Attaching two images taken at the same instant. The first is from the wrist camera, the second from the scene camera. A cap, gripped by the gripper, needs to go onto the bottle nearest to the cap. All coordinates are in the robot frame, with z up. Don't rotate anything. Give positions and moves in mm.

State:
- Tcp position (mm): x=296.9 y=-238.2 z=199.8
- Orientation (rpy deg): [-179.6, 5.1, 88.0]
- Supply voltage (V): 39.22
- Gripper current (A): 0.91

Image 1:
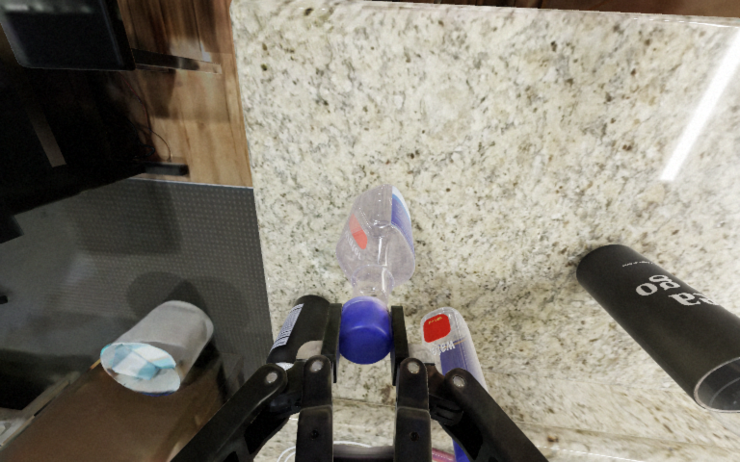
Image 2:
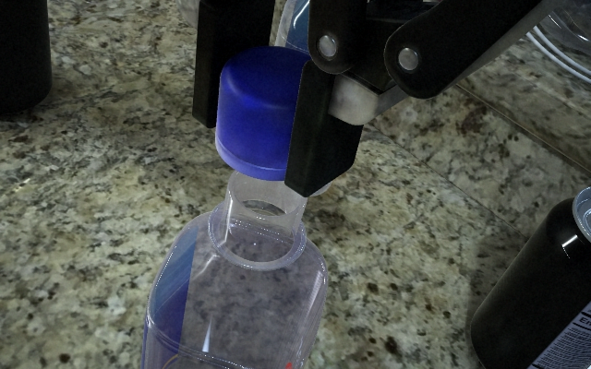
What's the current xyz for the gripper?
x=296.9 y=-238.2 z=199.8

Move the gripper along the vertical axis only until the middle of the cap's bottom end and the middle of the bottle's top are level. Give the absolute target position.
x=296.9 y=-238.2 z=176.2

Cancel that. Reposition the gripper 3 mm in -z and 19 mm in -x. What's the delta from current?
x=-19.0 y=0.0 z=-3.0

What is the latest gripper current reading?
0.91 A
